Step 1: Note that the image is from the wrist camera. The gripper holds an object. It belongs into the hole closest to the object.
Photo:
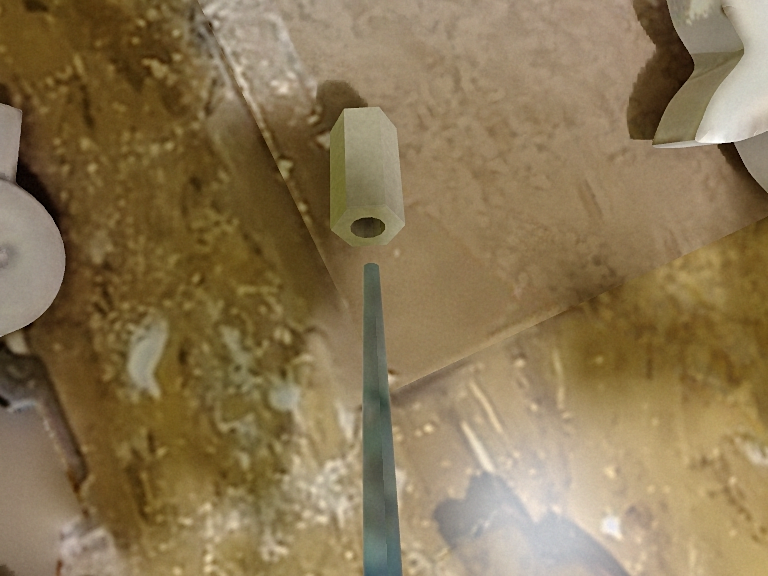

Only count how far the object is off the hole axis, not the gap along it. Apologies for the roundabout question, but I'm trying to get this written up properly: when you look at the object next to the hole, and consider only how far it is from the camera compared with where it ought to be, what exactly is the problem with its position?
It's too close to the camera
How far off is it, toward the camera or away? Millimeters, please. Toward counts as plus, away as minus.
+2.0 mm
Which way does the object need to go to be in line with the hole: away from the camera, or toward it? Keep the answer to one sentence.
It needs to go away from the camera.
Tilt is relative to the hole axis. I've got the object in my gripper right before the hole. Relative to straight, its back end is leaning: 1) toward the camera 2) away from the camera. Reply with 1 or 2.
1
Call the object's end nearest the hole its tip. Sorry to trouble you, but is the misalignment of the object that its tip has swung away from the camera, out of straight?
Yes
